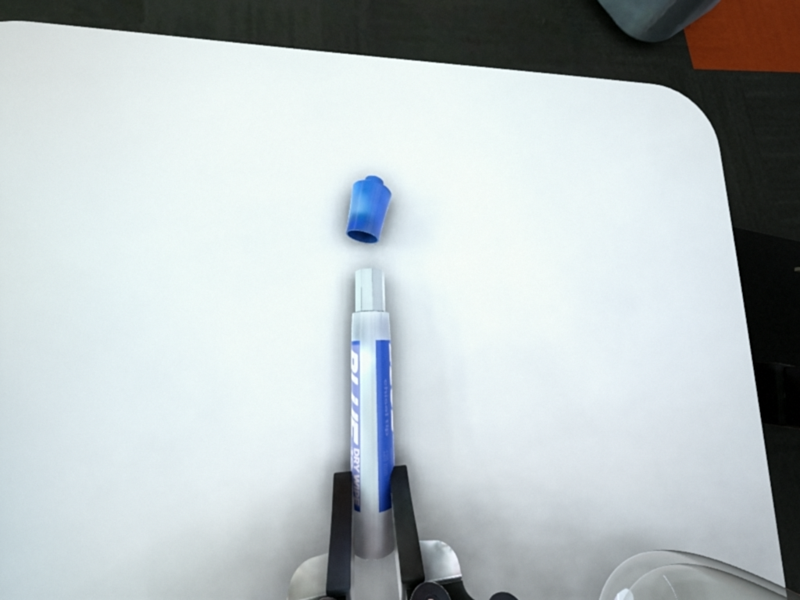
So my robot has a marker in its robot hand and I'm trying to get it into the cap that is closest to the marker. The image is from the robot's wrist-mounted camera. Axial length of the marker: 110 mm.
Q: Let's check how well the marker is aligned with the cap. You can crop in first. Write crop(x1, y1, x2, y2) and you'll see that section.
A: crop(270, 180, 470, 380)
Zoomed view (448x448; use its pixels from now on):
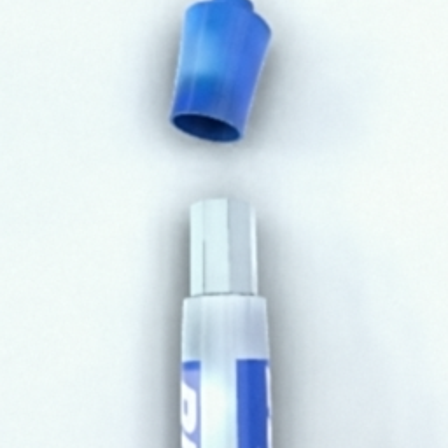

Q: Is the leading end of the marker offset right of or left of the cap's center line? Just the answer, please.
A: Right

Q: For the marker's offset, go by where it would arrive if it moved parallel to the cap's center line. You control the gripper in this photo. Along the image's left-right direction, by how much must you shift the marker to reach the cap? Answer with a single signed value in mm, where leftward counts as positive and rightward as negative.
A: +6.6 mm

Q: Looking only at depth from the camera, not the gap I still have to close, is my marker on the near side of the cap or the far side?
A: It's on the near side.

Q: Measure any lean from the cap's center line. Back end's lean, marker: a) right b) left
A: a

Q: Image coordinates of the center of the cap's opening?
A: (206, 128)

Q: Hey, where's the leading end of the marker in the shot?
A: (223, 206)

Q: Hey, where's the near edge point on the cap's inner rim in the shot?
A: (208, 115)

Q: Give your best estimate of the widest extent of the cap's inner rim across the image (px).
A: 69 px

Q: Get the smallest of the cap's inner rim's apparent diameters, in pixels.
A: 23 px

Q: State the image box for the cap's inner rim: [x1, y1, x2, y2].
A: [172, 113, 240, 141]

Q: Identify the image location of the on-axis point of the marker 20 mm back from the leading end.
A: (224, 305)

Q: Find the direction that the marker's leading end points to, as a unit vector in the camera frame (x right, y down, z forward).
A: [-0.03, -0.99, 0.16]

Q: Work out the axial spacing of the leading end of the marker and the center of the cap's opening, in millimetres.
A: 16.3 mm

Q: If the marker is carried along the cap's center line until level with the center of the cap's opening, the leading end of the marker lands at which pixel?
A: (238, 130)

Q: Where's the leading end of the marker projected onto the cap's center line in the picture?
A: (190, 202)
